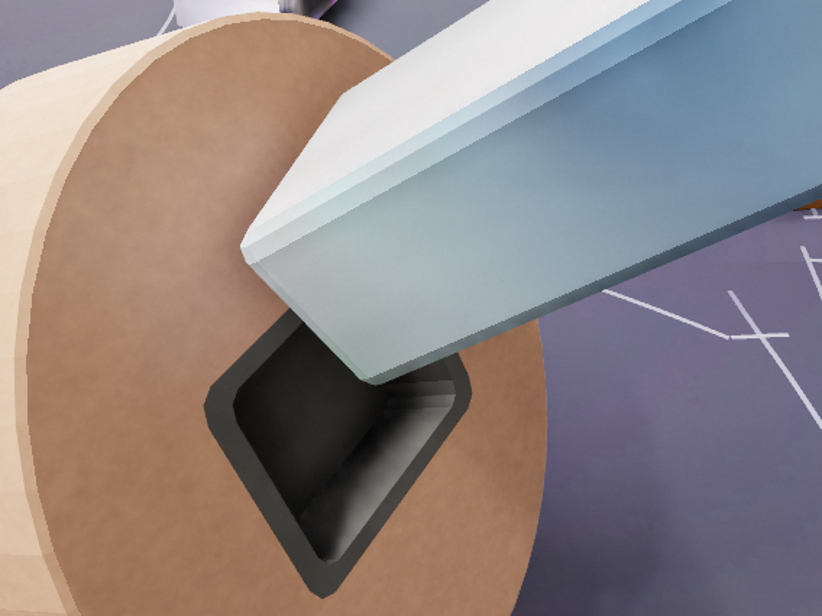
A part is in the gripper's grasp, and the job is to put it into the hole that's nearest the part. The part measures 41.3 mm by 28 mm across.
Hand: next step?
Swing the part's back end 14 deg toward the bottom of the picture and 2 deg to the far side, pivoting on its leading end. Turn it 8 deg clockwise, as seen from its back end. Move the part 24.3 mm toward the bottom of the picture and 11.6 mm to the far side. Then push it straight in.
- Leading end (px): [348, 240]
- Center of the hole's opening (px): [358, 398]
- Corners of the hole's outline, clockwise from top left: [385, 237], [460, 395], [328, 574], [224, 402]
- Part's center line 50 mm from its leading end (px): [630, 91]
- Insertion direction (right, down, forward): [-0.86, 0.04, 0.51]
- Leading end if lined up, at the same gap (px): [415, 395]
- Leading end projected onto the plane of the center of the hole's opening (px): [289, 249]
